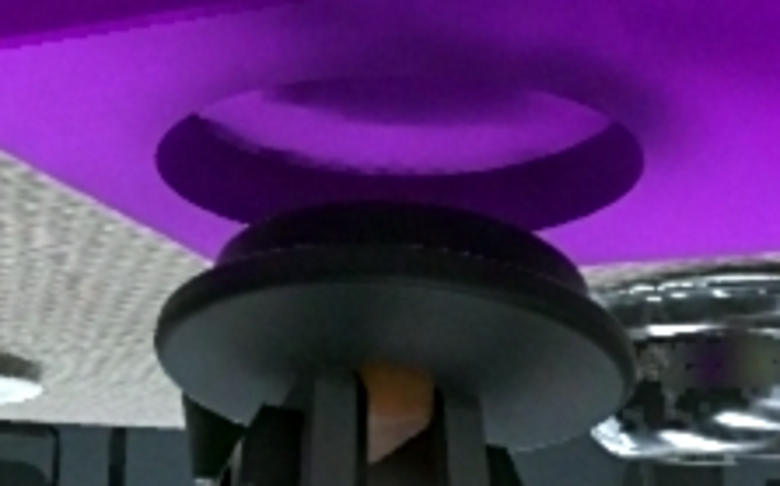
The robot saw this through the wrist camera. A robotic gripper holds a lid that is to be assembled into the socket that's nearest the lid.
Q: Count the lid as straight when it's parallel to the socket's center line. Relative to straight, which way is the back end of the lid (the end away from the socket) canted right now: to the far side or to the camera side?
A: Camera side

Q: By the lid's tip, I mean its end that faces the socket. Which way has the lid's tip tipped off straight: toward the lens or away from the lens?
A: Away from the lens, by 13°.

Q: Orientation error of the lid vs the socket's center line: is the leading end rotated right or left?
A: Right

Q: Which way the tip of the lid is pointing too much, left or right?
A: It points too much to the right.

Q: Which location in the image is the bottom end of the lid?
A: [400, 296]

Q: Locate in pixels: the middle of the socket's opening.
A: [399, 179]

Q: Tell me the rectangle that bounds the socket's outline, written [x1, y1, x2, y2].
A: [155, 75, 642, 244]

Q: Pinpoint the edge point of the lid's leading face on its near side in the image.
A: [404, 199]

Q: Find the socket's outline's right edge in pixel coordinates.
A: [637, 181]

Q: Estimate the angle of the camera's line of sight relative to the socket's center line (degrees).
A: 71°

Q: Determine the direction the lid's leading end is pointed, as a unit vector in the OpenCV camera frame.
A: [0.07, -0.93, 0.36]

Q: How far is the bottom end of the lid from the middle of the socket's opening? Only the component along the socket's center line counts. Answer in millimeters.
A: 15.5 mm

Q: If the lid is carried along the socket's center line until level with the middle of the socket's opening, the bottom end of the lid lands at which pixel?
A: [401, 181]
